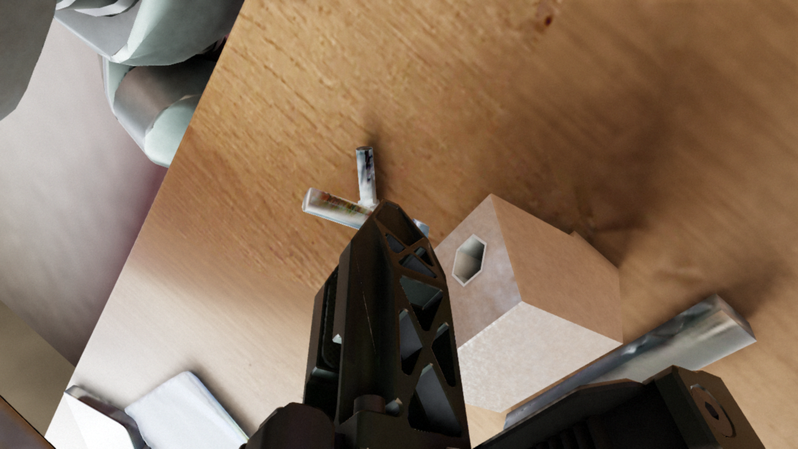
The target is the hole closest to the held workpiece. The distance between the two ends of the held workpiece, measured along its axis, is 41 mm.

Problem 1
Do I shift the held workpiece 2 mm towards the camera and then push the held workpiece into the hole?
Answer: Not yet. Tilt the held workpiece's rear end 4° up in the image and 5° away from the camera, pivoting on its leading end. Then make that move, and push it straight in.
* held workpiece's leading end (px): x=420, y=238
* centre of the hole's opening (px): x=468, y=259
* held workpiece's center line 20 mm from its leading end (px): x=368, y=220
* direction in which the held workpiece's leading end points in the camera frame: [0.83, 0.29, 0.48]
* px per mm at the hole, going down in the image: 2.9
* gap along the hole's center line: 20 mm
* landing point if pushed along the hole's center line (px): x=465, y=258
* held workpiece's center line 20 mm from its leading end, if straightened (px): x=368, y=215
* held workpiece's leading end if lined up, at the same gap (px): x=422, y=239
